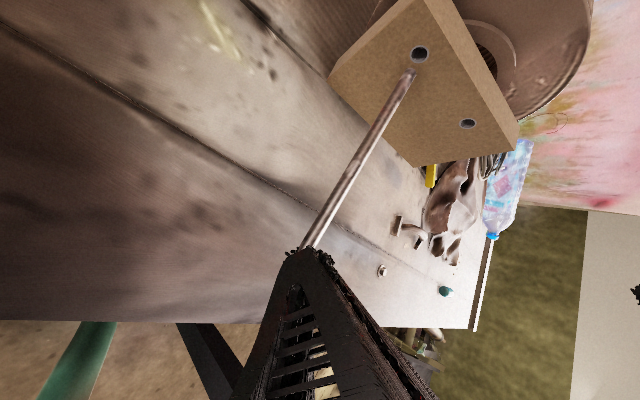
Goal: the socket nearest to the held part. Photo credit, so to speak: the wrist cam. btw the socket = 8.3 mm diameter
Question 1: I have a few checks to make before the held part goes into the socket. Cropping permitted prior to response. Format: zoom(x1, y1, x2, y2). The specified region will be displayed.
zoom(350, 30, 450, 130)
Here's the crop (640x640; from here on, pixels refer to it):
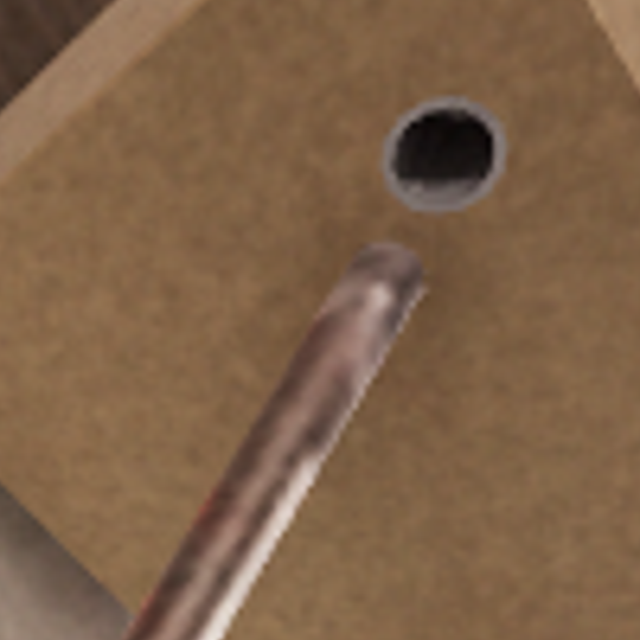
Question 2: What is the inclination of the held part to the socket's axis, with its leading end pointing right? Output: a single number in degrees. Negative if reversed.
7
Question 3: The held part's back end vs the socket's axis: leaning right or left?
left
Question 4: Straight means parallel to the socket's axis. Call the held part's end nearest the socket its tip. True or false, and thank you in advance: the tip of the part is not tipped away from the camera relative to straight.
True
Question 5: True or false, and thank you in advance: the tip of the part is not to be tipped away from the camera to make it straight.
False
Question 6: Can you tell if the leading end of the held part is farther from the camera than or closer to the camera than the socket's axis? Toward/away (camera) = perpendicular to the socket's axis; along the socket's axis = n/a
farther
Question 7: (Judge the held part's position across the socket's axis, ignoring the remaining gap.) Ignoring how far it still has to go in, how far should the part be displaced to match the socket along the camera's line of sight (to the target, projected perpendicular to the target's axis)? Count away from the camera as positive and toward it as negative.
-3 mm
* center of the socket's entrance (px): [442, 157]
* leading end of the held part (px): [385, 277]
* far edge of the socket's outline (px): [424, 202]
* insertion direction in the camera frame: [0.41, -0.87, 0.27]
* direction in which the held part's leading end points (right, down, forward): [0.51, -0.84, 0.20]
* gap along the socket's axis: 10 mm
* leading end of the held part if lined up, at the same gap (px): [407, 243]
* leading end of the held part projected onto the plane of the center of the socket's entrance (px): [420, 193]
